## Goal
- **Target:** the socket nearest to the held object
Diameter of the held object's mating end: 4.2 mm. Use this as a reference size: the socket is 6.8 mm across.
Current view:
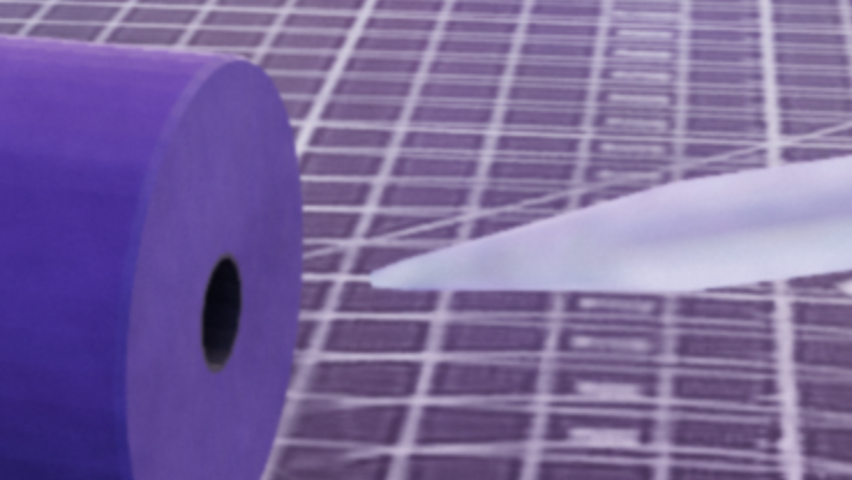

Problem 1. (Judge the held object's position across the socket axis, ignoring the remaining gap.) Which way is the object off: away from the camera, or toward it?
toward

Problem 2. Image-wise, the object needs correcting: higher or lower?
Lower

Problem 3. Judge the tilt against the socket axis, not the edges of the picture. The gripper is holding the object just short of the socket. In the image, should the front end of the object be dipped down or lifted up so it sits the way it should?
up

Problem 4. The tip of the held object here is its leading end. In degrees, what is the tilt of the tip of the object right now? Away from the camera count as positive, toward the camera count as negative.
+6°
